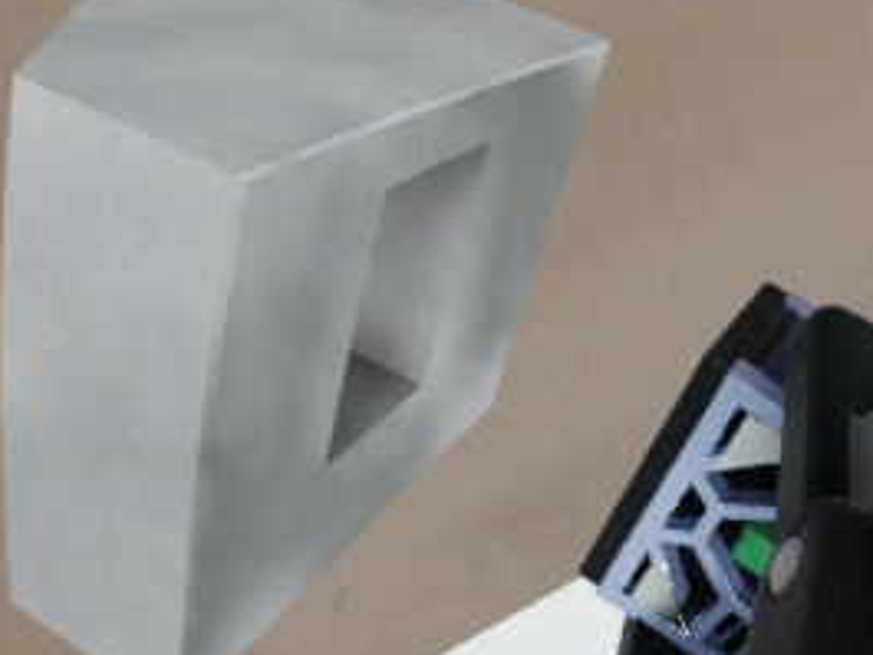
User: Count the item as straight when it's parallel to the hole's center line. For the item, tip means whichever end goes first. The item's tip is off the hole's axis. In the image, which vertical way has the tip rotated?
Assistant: Up
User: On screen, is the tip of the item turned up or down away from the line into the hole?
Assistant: up
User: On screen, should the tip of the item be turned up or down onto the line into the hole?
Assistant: down
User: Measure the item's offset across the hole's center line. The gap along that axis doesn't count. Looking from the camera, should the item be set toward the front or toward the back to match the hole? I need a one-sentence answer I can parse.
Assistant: It should be set toward the front.
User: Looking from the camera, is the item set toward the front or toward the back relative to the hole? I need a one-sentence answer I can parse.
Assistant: It is set toward the back.
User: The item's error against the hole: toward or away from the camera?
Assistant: Away
